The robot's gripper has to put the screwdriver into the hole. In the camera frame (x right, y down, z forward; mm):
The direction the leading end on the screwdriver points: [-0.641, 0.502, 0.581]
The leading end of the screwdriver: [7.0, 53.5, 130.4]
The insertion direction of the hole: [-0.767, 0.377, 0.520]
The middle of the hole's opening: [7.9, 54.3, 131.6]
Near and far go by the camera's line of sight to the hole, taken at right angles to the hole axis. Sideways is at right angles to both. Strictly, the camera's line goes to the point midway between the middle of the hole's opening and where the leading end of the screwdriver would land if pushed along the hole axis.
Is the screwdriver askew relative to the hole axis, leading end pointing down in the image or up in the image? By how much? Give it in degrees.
down, 6.5°
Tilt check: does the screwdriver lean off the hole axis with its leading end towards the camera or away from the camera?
away
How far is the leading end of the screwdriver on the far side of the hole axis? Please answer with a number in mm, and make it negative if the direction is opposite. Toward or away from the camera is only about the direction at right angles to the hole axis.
-1.6
